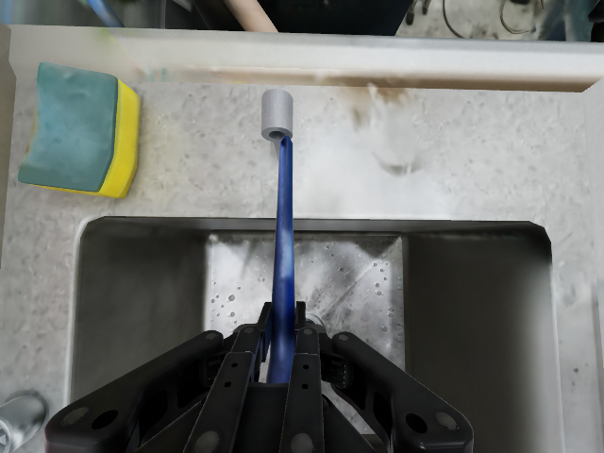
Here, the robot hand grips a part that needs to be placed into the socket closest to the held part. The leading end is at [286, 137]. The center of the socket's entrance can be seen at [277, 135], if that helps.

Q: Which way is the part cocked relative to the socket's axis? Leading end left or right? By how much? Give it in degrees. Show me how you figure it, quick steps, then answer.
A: Leading end at [286, 137]
50 mm back along its center line: [285, 204]
If it were straight, that would be at [285, 203]
The difference has a component of 0.4 px left
At about 1.36 px/mm, that's 0.4 / 1.36 = 0.3 mm
Its back end leans asin(0.3 / 50) = 0° that way
=> 0°
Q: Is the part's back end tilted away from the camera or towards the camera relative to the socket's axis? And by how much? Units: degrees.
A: away, 1°
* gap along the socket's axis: 1.7 mm
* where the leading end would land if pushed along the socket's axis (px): [286, 135]
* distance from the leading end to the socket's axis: 6.9 mm
